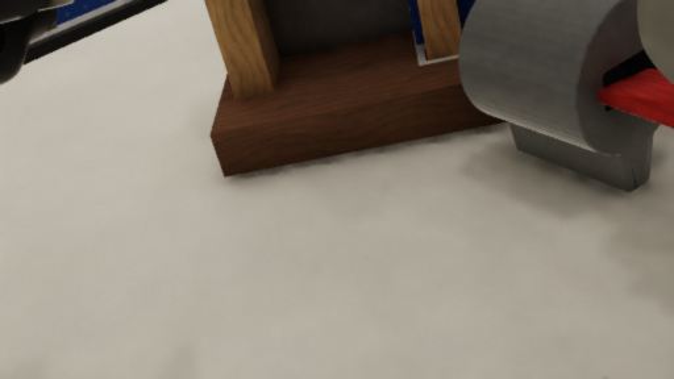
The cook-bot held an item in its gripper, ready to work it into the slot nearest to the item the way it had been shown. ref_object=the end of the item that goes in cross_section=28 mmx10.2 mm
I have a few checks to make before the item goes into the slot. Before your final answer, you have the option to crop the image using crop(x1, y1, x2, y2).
crop(514, 0, 674, 160)
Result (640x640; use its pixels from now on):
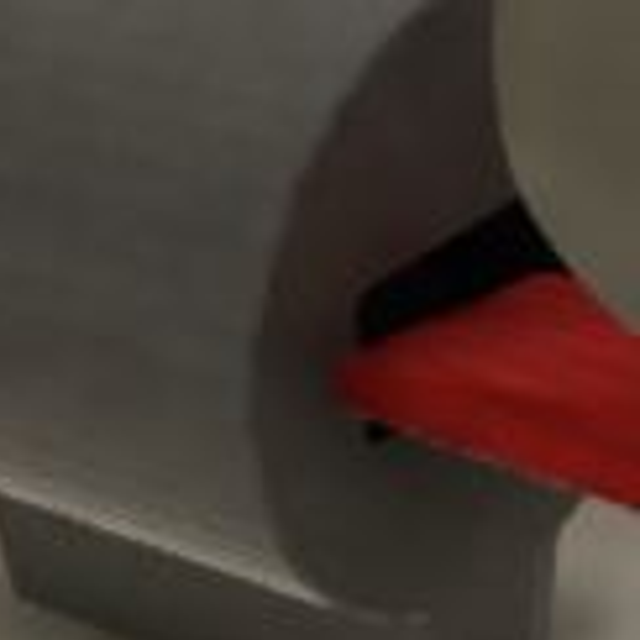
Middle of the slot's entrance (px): [482, 298]
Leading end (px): [436, 339]
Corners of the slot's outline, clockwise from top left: [354, 296], [596, 150], [602, 301], [366, 450]
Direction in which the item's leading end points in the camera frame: [-0.56, -0.29, 0.78]
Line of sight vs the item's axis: 53.8°

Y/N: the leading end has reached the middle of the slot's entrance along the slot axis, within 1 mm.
Yes
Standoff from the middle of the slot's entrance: 1 mm
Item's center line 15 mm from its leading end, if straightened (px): [577, 377]

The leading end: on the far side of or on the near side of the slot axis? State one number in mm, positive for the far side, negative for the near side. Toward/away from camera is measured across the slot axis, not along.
-6

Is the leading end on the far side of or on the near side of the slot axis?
Near side

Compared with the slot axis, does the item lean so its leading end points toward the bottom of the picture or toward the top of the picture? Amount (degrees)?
Down, 1.4°

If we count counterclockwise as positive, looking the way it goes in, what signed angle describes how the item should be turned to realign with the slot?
7.7°

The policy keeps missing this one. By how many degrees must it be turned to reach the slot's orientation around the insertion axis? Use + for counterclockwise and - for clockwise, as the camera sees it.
7.7°
